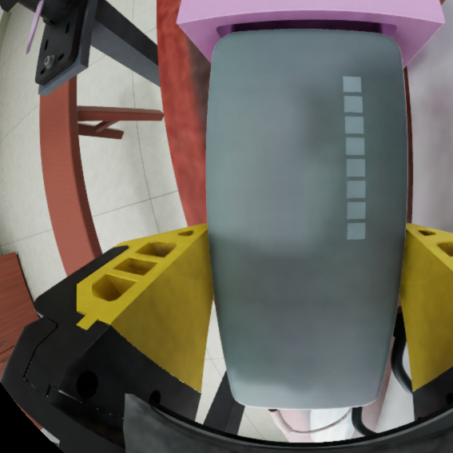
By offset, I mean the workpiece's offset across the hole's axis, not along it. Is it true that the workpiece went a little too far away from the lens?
No
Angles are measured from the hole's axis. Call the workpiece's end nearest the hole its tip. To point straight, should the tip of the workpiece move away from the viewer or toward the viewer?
away
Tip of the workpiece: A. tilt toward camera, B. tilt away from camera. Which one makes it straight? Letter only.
B
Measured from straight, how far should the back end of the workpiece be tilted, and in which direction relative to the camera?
2°, toward the camera
